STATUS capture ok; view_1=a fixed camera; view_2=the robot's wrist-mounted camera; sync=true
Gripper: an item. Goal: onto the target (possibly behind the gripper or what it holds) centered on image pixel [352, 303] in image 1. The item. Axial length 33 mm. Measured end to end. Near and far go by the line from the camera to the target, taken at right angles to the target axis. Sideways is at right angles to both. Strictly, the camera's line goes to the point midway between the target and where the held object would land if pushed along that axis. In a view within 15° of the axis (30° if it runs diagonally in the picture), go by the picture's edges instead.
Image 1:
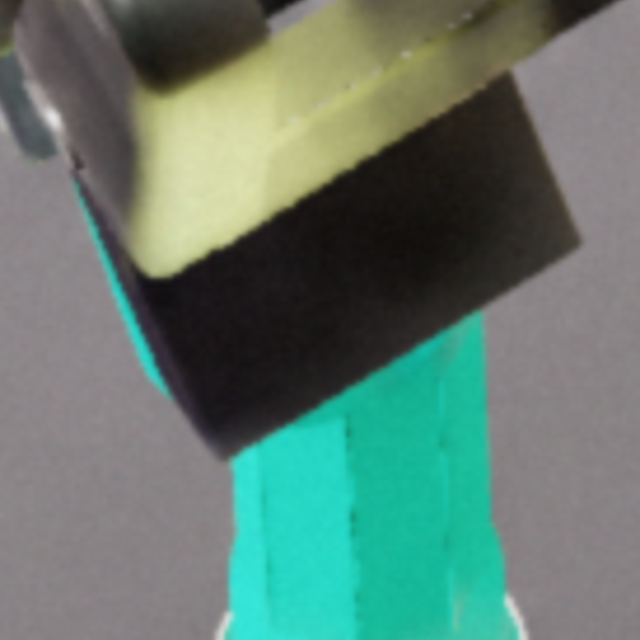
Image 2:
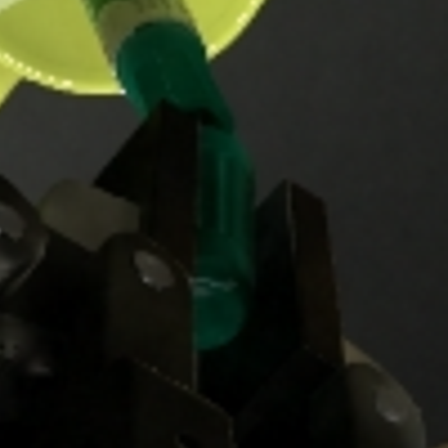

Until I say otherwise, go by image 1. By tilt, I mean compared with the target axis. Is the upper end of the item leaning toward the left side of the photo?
Yes
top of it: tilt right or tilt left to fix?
right
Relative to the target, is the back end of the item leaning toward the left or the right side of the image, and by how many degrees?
Toward the left side, 12 degrees
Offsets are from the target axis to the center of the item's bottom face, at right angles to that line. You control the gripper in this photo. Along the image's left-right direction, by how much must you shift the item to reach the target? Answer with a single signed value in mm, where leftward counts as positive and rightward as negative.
-3 mm
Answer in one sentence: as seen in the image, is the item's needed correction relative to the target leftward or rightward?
Its needed correction is rightward.
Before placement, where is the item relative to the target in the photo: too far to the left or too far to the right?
It's too far to the left.
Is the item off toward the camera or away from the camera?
toward the camera
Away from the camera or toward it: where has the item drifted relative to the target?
Toward it
